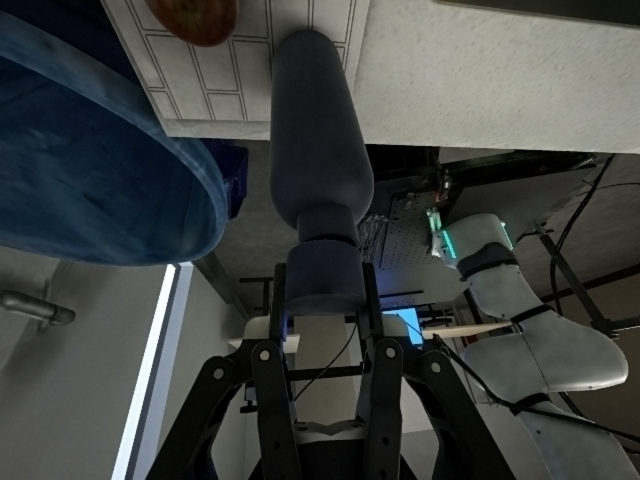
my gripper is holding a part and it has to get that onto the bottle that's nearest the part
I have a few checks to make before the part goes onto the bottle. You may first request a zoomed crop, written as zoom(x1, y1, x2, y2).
zoom(240, 210, 400, 370)
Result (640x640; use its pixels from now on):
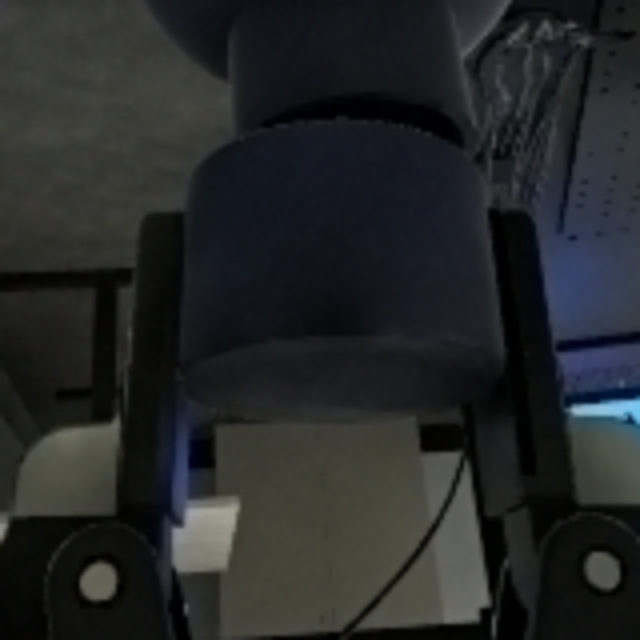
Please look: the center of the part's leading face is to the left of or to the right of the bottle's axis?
left
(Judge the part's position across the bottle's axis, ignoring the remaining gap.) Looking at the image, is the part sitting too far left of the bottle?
Yes
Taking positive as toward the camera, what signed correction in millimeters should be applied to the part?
-4 mm
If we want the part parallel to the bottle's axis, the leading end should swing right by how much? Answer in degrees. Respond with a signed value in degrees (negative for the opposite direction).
-3.9
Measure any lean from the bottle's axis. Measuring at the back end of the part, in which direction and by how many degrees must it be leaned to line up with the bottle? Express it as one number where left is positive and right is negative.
-3.9°
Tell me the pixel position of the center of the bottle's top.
(356, 158)
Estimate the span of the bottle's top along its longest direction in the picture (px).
246
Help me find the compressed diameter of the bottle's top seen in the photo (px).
116
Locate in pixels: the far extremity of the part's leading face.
(342, 252)
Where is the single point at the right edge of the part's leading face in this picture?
(484, 185)
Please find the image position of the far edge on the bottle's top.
(361, 210)
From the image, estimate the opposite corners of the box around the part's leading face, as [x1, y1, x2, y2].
[184, 116, 484, 252]
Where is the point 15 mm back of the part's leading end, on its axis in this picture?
(337, 293)
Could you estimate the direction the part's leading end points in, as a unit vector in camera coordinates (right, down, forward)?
[-0.02, -0.86, 0.52]
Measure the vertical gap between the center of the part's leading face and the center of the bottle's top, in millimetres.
7
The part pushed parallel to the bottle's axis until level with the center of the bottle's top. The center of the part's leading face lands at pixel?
(329, 149)
